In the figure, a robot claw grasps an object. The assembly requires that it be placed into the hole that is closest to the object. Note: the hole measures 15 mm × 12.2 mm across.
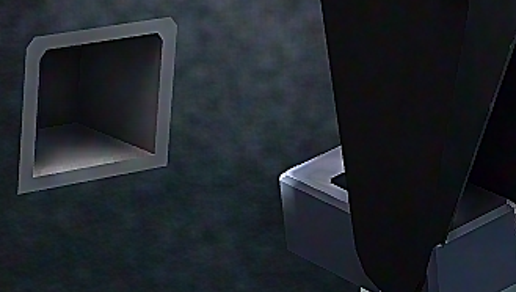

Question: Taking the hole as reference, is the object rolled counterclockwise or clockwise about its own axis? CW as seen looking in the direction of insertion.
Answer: counterclockwise
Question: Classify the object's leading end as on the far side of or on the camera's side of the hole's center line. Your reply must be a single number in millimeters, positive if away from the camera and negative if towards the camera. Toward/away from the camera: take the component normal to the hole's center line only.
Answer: 11
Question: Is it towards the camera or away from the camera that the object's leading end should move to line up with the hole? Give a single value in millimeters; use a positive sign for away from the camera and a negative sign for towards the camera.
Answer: -11
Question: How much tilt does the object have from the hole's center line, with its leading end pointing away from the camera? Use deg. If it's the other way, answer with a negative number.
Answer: 2.4
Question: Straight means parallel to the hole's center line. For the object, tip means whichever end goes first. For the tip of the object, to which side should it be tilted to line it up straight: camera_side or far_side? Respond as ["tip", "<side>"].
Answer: ["tip", "camera_side"]
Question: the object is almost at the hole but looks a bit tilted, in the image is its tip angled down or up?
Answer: its tip is angled up.
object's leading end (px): [322, 189]
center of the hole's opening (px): [98, 103]
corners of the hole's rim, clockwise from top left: [40, 50], [163, 31], [154, 154], [32, 177]
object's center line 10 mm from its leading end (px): [399, 225]
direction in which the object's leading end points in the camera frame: [-0.52, -0.24, 0.82]
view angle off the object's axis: 46.6°
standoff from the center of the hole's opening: 20 mm
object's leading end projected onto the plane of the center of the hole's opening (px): [176, 131]
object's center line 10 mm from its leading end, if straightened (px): [404, 222]
